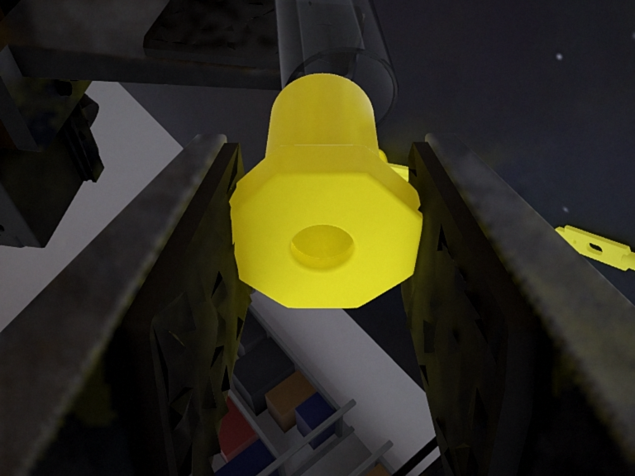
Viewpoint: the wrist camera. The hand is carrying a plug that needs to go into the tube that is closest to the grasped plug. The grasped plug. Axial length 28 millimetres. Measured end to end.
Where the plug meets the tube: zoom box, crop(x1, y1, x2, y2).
crop(140, 0, 530, 390)
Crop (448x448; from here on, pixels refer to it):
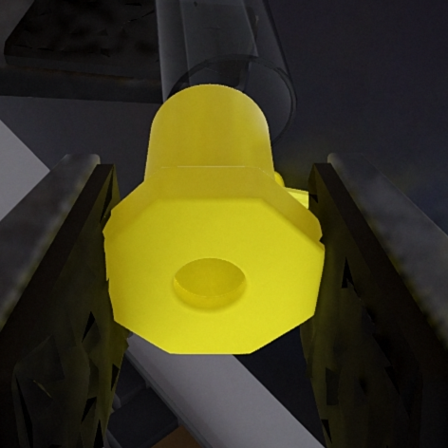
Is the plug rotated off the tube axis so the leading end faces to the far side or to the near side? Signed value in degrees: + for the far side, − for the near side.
8
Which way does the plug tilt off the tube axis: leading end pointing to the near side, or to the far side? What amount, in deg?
Far side, 8 deg
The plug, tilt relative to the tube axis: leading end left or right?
Right
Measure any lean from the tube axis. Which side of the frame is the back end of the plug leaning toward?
Left
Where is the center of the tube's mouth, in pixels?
(231, 115)
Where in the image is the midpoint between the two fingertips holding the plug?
(213, 254)
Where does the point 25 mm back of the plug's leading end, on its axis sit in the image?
(209, 263)
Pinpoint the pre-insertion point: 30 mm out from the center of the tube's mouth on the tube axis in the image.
(264, 284)
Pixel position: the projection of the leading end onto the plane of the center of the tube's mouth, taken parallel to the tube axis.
(206, 116)
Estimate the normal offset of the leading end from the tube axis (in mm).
4 mm
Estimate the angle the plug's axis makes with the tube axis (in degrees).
9 deg
